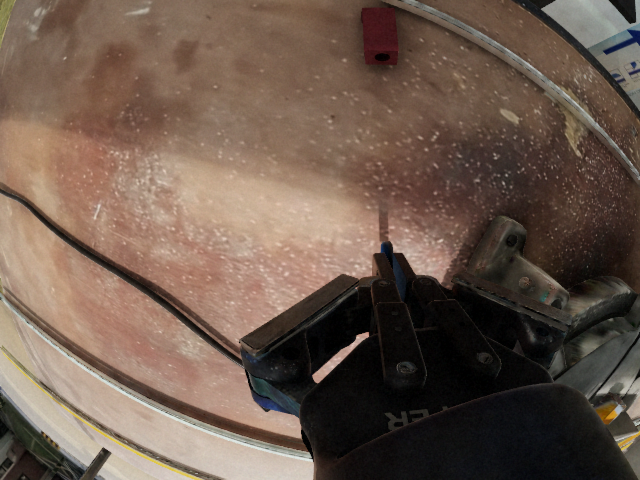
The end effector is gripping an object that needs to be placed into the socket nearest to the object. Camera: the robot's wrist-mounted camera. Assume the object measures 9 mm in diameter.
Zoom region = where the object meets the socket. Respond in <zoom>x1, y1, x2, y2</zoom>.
<zoom>210, 0, 540, 330</zoom>
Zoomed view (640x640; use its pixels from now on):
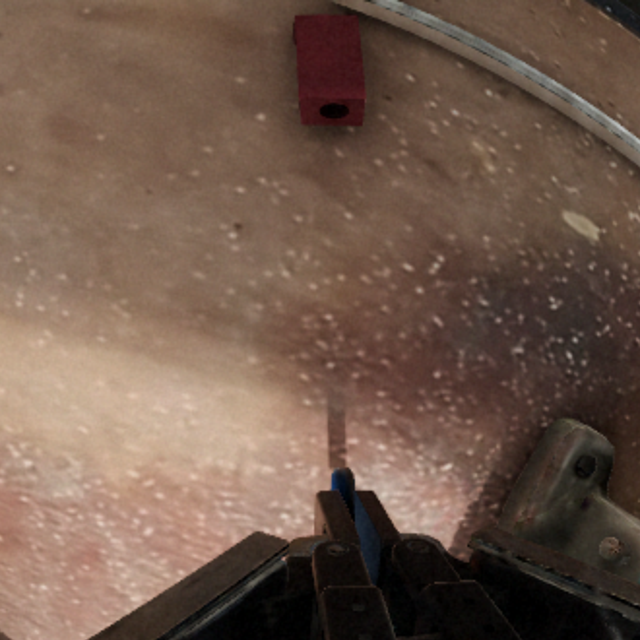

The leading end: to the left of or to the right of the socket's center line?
right

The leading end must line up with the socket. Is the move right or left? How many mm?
left, 2.1 mm

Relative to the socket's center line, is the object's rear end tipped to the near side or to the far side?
near side

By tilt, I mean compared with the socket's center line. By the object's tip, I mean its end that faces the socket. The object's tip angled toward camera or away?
away
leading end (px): (342, 468)
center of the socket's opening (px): (334, 111)
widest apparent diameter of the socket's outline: 30 px
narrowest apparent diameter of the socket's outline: 15 px
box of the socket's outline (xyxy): [319, 103, 349, 118]
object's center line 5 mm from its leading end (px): (342, 483)
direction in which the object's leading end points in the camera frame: [0.00, -0.98, 0.19]
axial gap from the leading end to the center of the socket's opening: 124.9 mm
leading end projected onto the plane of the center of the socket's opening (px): (340, 111)
